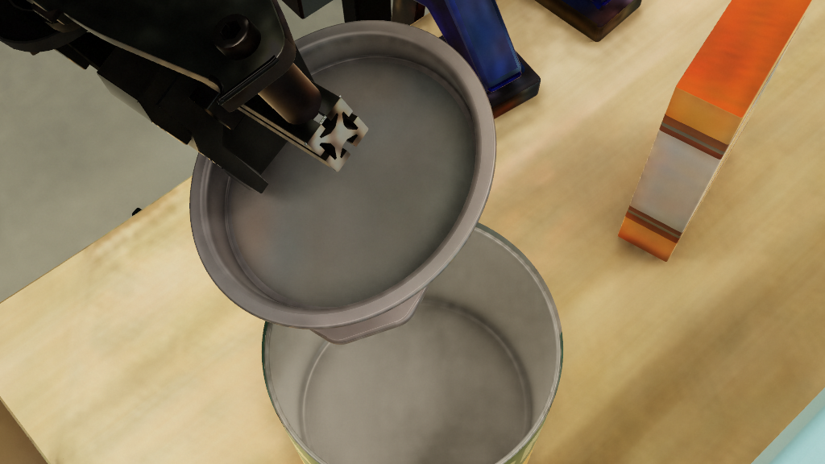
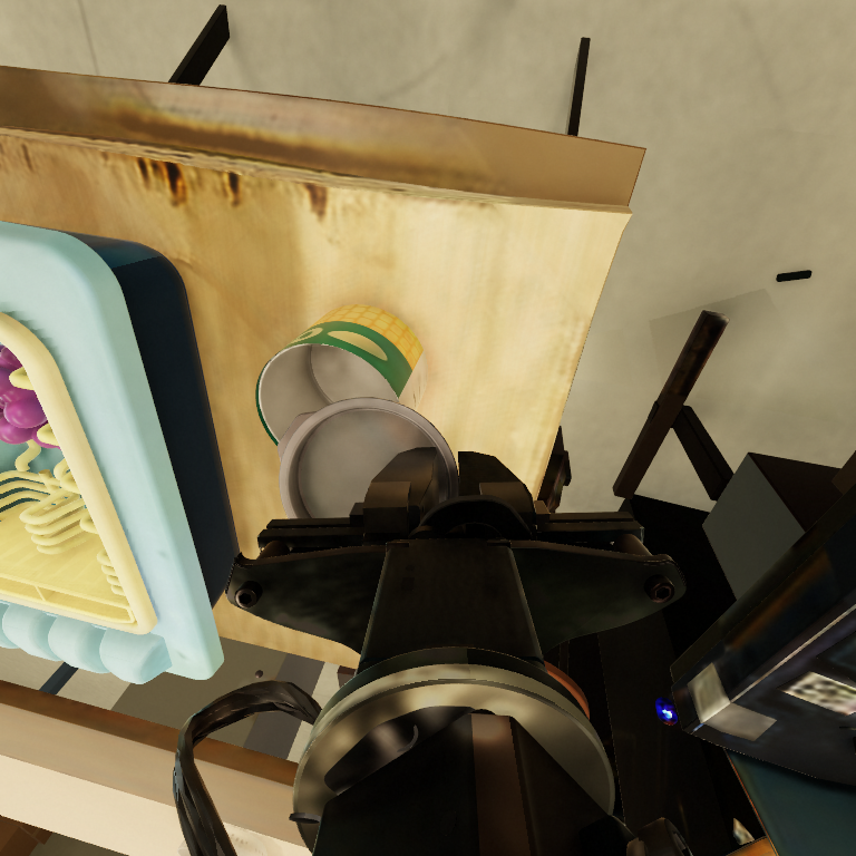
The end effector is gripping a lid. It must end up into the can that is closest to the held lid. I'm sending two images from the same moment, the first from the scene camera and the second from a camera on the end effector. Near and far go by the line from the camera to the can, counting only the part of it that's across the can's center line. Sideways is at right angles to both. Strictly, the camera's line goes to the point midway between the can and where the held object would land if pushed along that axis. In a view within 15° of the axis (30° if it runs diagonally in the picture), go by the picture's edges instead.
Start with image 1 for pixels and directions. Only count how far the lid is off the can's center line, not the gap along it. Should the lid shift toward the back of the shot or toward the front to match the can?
Toward the front
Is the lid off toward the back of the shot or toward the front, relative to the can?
Toward the back
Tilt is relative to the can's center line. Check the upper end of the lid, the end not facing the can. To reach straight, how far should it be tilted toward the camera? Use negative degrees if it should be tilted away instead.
-6°
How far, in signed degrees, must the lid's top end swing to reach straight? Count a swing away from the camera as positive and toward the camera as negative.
+6°
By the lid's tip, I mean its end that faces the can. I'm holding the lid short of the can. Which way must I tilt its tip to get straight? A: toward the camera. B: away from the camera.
A
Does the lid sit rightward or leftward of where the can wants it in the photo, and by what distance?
Leftward, 9.2 mm
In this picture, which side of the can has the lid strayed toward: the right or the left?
It has strayed toward the left.
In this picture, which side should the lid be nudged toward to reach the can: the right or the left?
It should be nudged toward the right.
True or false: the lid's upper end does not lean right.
true
